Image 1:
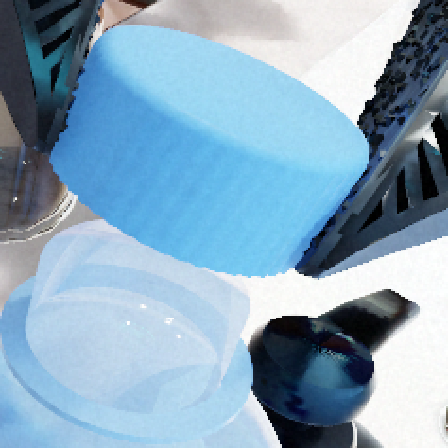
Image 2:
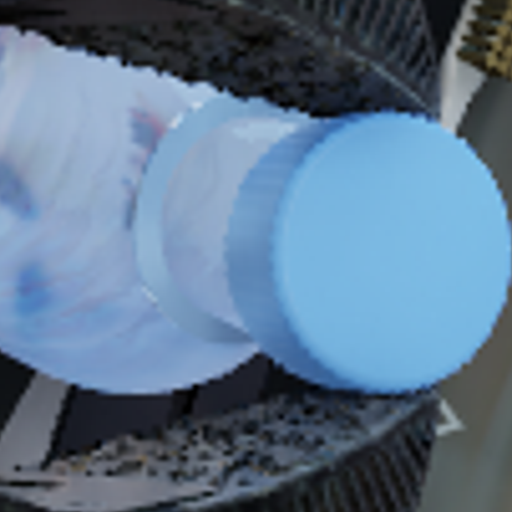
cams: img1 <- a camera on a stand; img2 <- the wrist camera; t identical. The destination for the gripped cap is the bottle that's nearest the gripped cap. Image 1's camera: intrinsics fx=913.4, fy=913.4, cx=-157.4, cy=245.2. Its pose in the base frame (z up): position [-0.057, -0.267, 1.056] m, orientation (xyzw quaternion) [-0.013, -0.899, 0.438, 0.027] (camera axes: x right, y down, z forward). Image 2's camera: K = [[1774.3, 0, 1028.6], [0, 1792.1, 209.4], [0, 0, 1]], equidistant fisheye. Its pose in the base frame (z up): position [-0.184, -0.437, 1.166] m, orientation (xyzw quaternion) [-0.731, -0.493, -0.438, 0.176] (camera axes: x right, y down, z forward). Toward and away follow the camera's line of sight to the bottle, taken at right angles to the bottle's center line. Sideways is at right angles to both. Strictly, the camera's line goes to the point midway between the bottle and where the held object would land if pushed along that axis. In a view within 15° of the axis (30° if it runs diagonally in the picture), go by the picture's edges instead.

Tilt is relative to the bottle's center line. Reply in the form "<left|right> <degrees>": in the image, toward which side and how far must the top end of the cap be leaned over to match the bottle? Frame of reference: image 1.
left 11
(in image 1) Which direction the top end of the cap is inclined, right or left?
It is inclined to the right.
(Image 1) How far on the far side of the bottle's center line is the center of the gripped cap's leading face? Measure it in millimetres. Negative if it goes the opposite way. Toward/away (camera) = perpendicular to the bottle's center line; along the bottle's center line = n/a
0.4
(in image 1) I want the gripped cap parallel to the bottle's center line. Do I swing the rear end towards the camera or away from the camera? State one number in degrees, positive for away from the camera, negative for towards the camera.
-8
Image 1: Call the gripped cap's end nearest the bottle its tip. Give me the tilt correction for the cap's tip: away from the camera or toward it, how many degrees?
Away from the camera, 8°
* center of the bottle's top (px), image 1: [142, 280]
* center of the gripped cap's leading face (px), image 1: [172, 192]
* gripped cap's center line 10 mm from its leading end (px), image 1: [215, 117]
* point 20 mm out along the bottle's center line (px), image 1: [186, 140]
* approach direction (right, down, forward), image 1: [-0.04, 0.79, 0.62]
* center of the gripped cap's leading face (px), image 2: [344, 252]
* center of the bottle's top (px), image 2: [289, 234]
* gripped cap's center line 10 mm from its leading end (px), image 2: [382, 252]
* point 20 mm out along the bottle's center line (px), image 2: [380, 267]
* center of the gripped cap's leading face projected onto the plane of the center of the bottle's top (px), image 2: [287, 231]
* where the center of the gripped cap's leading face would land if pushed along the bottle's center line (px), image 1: [145, 279]
